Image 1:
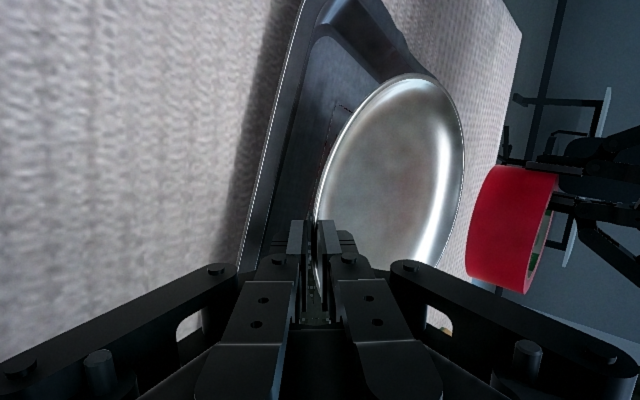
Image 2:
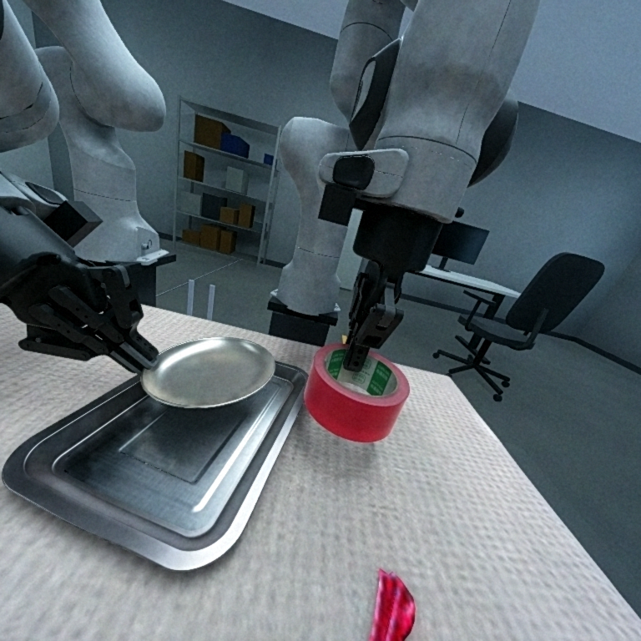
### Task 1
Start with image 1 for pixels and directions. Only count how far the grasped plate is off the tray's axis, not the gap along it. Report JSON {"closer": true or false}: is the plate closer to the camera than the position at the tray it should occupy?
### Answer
{"closer": true}
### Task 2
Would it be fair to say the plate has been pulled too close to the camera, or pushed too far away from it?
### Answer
pulled
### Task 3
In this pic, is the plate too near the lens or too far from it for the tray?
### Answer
Too near
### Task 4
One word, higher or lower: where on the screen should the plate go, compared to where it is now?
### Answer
lower
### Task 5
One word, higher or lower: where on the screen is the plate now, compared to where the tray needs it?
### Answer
higher
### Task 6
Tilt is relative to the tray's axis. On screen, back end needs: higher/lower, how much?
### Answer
Higher, 2°
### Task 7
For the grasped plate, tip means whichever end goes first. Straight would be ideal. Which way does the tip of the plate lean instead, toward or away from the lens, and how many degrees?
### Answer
Away from the lens, 7°
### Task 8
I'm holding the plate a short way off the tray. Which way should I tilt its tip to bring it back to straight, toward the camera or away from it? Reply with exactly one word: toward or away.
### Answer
toward
